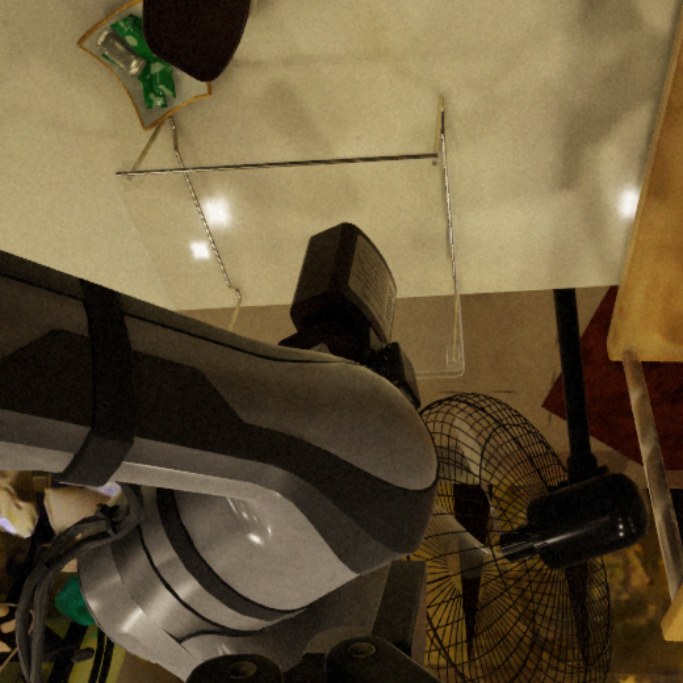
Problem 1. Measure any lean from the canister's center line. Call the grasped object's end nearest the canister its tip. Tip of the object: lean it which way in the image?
Right
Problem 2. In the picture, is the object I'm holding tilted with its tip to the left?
Yes
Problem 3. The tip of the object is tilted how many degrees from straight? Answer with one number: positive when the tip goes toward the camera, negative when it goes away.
-5.0°
